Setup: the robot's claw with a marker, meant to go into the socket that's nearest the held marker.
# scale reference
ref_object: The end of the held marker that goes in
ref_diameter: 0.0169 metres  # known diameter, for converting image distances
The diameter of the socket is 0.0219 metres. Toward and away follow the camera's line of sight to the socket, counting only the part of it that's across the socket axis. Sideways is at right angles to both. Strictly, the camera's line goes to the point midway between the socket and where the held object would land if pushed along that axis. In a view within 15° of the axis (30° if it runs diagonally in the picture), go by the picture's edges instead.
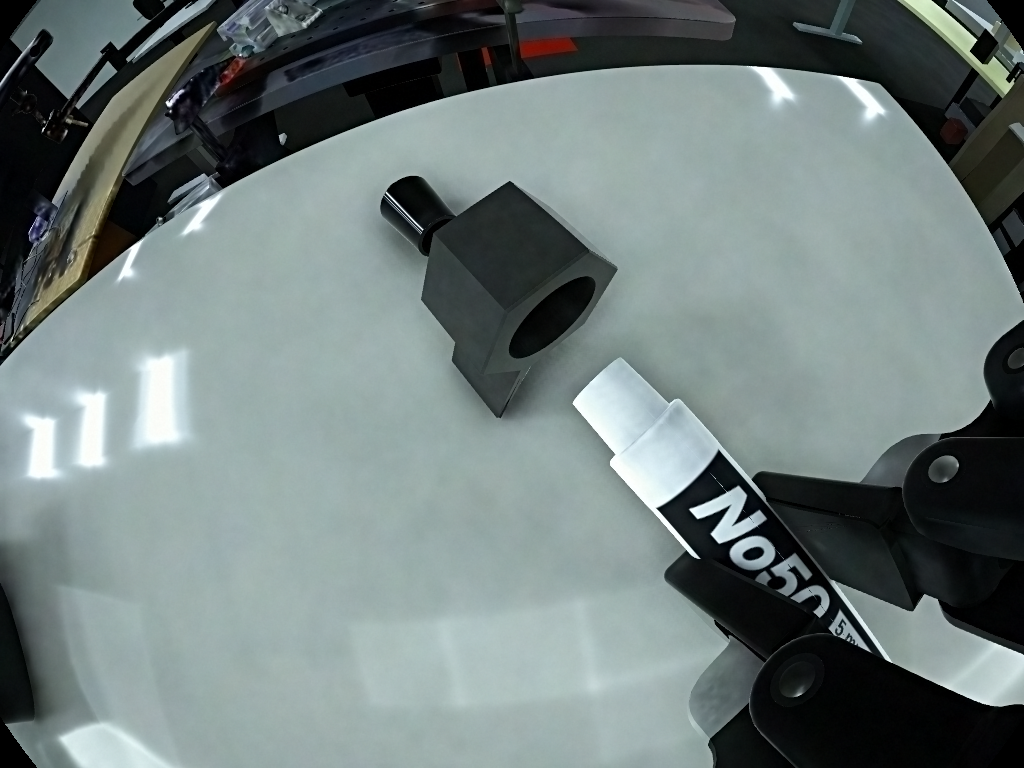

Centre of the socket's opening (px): [553, 319]
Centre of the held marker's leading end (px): [597, 381]
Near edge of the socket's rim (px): [539, 302]
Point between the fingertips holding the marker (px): [738, 552]
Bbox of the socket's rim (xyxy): [509, 276, 595, 358]
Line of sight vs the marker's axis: 84°
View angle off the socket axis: 70°
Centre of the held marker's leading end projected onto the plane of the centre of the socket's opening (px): [544, 322]
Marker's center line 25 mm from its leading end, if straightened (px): [688, 487]
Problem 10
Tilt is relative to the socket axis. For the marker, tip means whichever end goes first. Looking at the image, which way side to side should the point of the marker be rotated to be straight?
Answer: Right
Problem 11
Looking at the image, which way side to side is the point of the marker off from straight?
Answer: Left
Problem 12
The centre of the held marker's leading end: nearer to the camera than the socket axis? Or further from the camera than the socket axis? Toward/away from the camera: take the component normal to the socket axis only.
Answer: Nearer
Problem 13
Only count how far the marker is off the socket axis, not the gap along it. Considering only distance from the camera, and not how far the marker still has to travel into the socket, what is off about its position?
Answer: It is too close to the camera
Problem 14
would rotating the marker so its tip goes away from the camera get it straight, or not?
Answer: yes
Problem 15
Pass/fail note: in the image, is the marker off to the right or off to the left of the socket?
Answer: Off to the left
